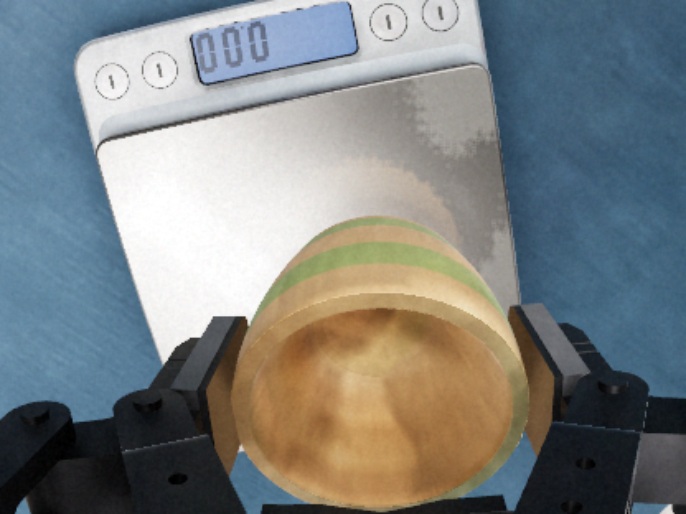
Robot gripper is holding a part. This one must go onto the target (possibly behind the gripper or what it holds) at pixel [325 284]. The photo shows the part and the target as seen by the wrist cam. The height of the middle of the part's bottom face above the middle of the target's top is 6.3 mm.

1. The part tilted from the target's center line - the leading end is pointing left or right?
Right
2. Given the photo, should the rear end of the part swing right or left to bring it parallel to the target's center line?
Right
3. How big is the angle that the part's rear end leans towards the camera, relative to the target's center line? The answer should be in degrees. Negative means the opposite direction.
-5
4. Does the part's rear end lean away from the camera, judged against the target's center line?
Yes
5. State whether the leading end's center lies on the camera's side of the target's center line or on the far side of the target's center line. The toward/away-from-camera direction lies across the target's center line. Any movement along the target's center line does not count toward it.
Far side
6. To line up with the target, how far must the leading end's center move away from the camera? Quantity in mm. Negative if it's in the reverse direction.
-2.9
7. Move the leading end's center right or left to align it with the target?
Left
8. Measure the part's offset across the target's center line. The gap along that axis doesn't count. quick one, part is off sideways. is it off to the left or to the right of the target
to the right
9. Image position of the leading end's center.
[377, 300]
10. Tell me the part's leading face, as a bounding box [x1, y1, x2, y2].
[283, 213, 472, 375]
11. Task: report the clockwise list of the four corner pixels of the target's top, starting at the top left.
[89, 141], [489, 59], [532, 397], [197, 460]
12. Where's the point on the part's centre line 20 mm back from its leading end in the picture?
[379, 346]
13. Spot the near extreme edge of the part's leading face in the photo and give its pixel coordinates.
[370, 213]
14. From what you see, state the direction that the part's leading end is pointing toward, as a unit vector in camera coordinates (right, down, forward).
[-0.04, -0.37, 0.93]
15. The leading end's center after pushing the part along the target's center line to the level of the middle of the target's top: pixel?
[375, 289]
